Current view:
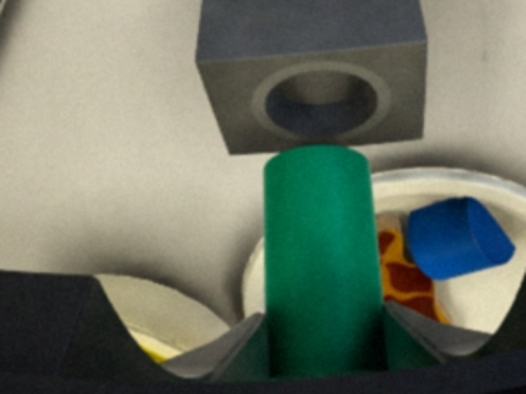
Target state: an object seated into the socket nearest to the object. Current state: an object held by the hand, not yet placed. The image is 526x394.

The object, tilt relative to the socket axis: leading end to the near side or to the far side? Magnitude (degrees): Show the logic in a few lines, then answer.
If it were straight, the object would be seen about 60° from end-on
It's seen about 64° from end-on
Its tail end leans 64 - 60 = 4° to the far side, so its leading end points to the near side
So: 4 degrees to the near side

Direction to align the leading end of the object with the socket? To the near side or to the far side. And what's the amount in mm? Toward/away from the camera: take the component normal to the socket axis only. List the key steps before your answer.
Leading end at (316, 168), socket at (321, 105)
Gap along the axis ≈ 13.9 mm
Pushed straight in, it lands at (314, 127)
Its miss has a component of 21.6 px to the far side
Scale that way ≈ 2.0 px/mm
Offset = 21.6 / 2.0 = 10.8 mm
So: 10.8 mm to the near side
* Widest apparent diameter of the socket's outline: 113 px
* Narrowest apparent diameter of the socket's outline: 65 px
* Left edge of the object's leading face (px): (263, 171)
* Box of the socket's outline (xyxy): [264, 70, 378, 135]
